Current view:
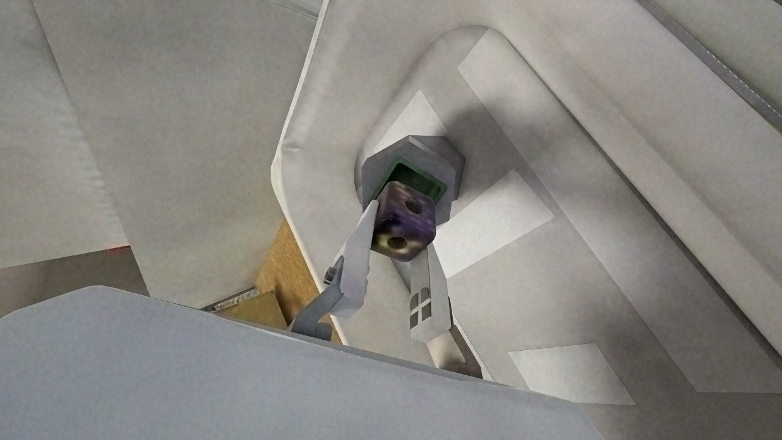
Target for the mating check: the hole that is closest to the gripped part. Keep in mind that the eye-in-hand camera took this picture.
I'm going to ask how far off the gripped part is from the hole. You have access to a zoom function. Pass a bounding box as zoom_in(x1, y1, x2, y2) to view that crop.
zoom_in(330, 120, 480, 270)
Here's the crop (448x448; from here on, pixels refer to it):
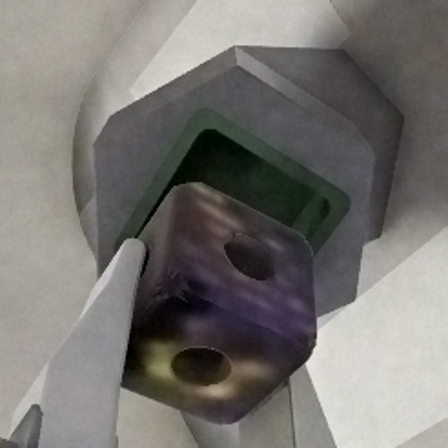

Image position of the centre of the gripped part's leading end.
(212, 252)

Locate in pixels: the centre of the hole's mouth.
(229, 227)

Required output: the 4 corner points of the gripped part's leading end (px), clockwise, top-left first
(183, 169), (315, 236), (235, 320), (116, 267)

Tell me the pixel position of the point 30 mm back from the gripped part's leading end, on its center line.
(203, 351)

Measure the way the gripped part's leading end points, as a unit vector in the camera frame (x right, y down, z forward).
[0.09, -0.71, 0.70]

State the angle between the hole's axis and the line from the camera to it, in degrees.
21°

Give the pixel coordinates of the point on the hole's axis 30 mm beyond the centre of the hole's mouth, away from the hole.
(231, 276)

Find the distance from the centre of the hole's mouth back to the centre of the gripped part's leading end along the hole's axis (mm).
16.9 mm

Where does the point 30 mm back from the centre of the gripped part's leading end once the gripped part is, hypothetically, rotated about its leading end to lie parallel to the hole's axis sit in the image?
(211, 311)

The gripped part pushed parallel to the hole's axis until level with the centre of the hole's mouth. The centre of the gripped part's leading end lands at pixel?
(212, 226)

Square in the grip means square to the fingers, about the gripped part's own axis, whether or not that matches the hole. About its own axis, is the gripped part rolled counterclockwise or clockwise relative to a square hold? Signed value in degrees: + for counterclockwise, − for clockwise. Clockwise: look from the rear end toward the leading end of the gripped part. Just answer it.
1

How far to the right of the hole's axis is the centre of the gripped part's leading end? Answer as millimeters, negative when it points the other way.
-4.3

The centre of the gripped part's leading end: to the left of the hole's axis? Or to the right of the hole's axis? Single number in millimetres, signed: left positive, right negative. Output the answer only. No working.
4.3

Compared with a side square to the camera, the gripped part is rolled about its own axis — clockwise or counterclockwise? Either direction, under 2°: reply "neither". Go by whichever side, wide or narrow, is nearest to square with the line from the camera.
Clockwise

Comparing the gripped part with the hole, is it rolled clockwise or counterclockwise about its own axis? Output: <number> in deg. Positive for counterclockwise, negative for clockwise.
1

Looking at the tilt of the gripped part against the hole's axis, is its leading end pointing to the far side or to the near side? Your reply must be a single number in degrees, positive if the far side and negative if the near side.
-19

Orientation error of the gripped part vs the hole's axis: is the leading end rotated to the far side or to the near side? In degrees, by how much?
Near side, 19°
